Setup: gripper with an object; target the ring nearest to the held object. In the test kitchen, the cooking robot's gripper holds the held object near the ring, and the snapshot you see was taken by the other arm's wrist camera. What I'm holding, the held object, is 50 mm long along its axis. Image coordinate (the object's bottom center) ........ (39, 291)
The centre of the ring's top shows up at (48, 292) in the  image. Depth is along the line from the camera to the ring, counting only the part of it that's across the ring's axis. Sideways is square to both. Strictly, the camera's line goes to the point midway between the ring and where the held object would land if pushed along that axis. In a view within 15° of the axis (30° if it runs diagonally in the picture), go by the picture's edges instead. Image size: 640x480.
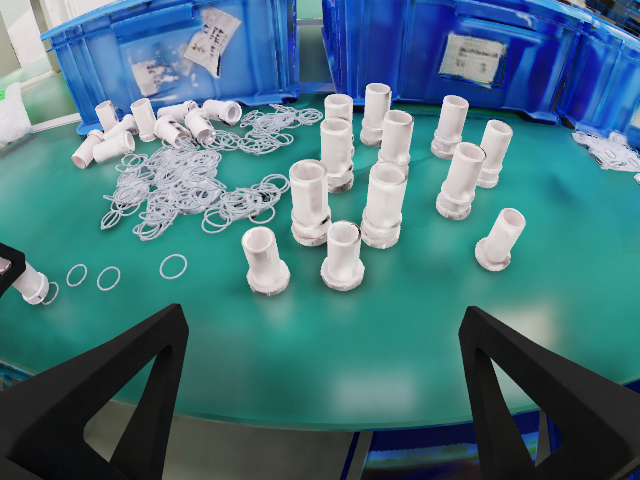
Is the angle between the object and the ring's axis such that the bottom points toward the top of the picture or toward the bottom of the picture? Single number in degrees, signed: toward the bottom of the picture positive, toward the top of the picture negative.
-1
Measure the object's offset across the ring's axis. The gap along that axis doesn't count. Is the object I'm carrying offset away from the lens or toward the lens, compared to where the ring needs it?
It's offset away from the lens.
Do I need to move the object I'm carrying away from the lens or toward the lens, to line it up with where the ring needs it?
I need to move it toward the lens.
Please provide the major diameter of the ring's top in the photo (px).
25 px
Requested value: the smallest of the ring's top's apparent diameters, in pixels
15 px
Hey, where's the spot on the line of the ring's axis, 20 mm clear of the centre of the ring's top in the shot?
(35, 280)
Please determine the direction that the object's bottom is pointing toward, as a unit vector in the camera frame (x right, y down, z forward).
[0.04, 0.62, 0.78]
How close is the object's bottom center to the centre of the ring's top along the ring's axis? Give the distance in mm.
4 mm
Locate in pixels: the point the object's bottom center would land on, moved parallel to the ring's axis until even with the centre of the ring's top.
(41, 294)
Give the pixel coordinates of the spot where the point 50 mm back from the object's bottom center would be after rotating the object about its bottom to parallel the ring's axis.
(5, 259)
